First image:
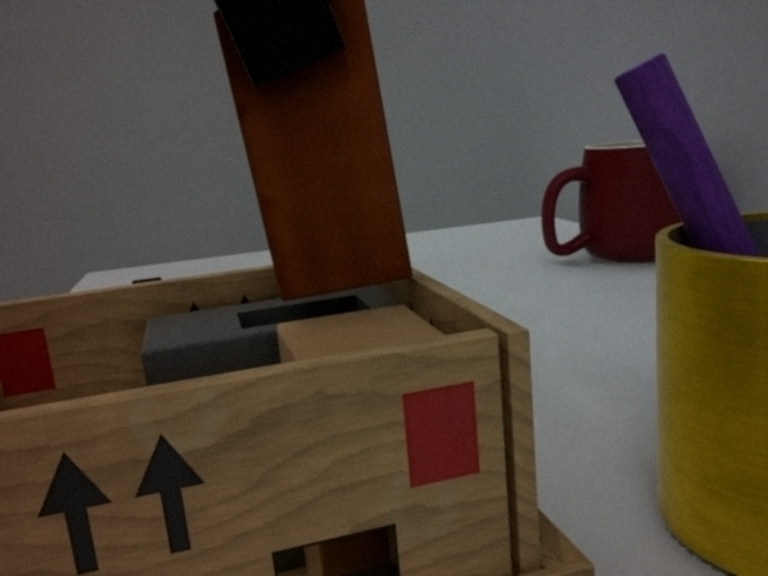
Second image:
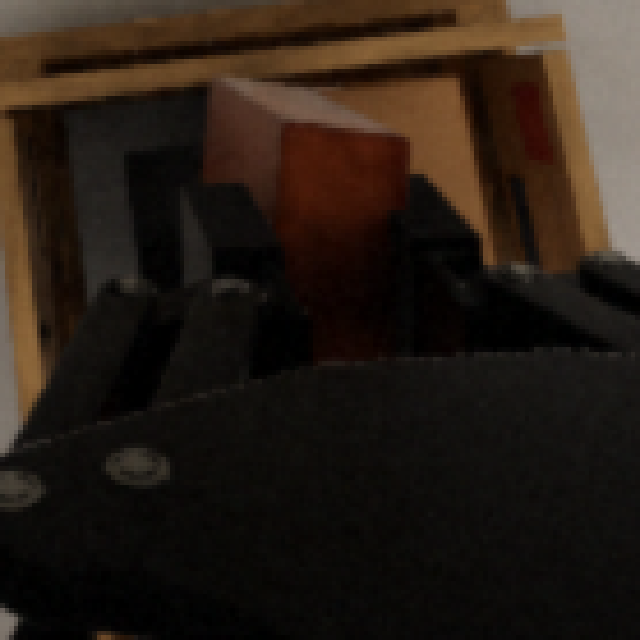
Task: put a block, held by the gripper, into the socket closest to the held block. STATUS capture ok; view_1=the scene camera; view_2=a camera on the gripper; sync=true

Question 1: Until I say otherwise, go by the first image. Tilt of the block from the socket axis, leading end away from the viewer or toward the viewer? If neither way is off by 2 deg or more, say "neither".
Away

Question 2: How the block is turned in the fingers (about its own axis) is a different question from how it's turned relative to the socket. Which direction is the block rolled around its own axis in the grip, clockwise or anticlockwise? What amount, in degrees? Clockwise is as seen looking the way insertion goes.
Clockwise, 10 deg

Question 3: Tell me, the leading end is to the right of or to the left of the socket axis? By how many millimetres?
Right, 11 mm

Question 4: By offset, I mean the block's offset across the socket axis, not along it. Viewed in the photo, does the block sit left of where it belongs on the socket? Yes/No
No

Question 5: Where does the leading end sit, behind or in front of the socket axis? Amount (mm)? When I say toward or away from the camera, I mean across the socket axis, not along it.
In front, 9 mm

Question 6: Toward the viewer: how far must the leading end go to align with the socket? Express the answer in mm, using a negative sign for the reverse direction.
-9

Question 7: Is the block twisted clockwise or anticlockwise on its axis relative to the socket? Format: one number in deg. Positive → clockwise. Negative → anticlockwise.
14

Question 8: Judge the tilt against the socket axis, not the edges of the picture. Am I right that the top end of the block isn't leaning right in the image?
Yes

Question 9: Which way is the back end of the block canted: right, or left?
It's canted left.
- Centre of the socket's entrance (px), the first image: (302, 310)
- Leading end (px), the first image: (347, 280)
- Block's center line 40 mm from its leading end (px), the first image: (309, 96)
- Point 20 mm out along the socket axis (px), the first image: (292, 226)
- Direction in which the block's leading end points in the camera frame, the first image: [0.18, 0.93, 0.31]
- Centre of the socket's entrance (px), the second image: (188, 245)
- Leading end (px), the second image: (250, 176)
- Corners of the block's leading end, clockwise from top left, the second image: (210, 74), (307, 87), (291, 282), (191, 269)
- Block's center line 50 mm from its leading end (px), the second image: (321, 242)
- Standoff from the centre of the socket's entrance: 8 mm
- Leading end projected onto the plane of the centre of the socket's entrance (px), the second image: (245, 174)
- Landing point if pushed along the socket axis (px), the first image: (351, 314)
